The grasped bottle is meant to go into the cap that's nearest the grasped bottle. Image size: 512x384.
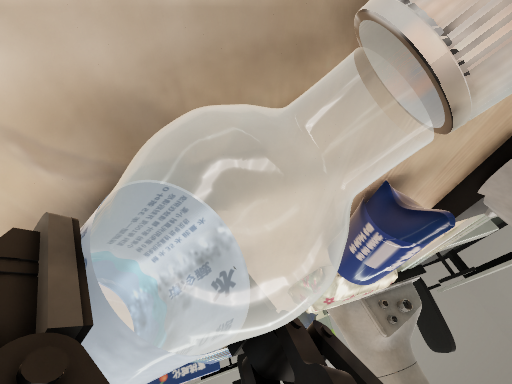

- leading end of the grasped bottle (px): (390, 97)
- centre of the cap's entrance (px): (398, 77)
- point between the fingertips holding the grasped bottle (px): (150, 260)
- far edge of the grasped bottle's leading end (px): (378, 105)
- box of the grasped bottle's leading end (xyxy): [353, 47, 434, 142]
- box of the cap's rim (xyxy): [358, 20, 444, 127]
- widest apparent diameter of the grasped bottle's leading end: 119 px
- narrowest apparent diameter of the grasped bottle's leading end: 37 px
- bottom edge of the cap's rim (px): (437, 128)
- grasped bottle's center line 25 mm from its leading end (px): (299, 167)
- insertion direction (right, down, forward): [0.73, -0.56, -0.39]
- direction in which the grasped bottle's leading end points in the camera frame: [0.74, -0.58, -0.34]
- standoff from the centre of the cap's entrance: 3.3 mm
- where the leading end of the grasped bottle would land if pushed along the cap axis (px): (405, 86)
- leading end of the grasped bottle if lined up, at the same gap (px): (384, 88)
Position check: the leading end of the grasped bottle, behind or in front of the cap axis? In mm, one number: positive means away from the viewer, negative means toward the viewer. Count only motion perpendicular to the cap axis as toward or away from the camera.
0.1
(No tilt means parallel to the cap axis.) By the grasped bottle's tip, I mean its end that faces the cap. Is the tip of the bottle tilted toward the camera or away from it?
away
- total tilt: 3°
